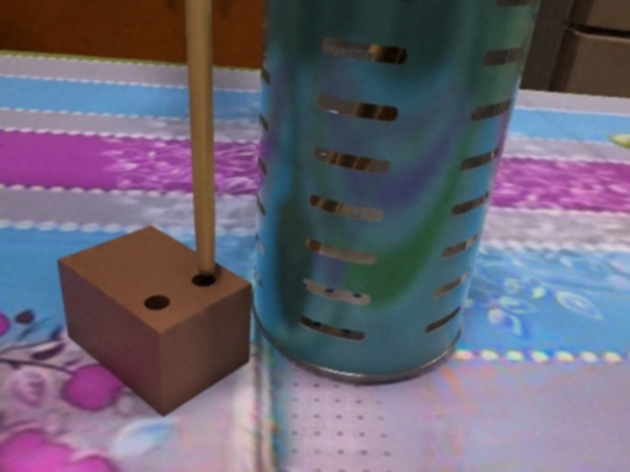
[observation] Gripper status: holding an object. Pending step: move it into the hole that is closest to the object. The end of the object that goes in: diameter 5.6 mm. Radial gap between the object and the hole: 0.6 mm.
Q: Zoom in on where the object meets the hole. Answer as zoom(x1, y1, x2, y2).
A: zoom(160, 180, 300, 320)
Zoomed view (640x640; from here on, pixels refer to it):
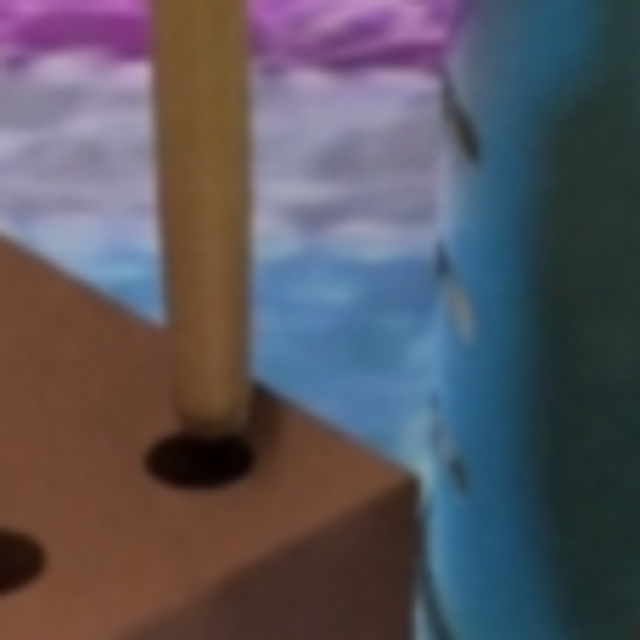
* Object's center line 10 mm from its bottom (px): (207, 276)
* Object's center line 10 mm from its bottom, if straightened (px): (210, 291)
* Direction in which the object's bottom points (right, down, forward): [-0.02, 0.96, 0.27]
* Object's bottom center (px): (211, 434)
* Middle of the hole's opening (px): (200, 459)

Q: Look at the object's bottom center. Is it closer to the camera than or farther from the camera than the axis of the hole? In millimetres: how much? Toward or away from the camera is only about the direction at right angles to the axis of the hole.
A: 3 mm closer
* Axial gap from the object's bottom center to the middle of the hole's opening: 4 mm

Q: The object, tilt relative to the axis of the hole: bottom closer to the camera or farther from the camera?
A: Closer

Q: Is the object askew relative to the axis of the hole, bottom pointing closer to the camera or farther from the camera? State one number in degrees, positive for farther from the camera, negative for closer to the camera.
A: -13.1
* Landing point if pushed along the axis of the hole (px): (211, 485)
